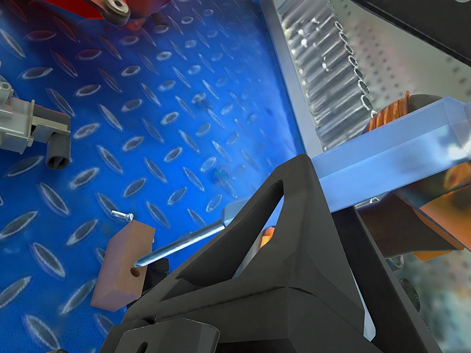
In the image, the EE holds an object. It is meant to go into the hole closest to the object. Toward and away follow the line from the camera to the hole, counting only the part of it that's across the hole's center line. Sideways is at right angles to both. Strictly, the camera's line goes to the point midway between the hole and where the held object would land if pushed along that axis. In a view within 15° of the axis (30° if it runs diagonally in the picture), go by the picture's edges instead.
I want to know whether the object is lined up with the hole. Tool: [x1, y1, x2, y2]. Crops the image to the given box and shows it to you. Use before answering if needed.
[90, 220, 190, 320]
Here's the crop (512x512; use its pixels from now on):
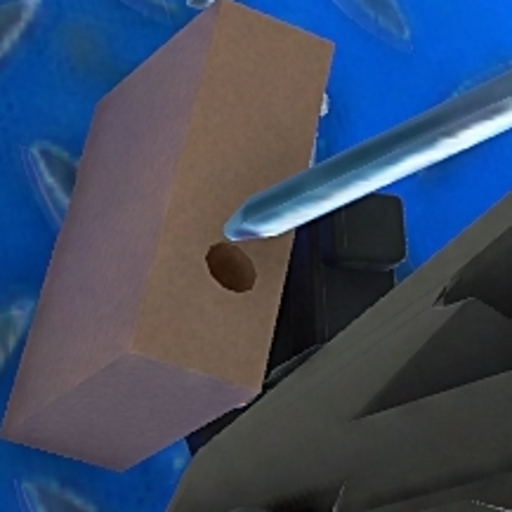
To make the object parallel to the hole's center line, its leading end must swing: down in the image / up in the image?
Down
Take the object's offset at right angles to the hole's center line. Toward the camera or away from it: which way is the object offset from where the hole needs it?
Toward
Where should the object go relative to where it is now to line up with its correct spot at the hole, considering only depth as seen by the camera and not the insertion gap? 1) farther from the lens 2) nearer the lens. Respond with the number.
1
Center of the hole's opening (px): [231, 267]
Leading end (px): [230, 231]
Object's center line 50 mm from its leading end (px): [463, 134]
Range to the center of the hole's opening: 25.9 cm
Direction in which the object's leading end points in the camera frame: [-0.66, 0.36, 0.66]
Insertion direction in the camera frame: [-0.62, 0.47, 0.63]
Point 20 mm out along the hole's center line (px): [309, 215]
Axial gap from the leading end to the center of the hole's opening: 0.6 cm
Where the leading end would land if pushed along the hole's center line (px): [207, 248]
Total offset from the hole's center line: 0.4 cm
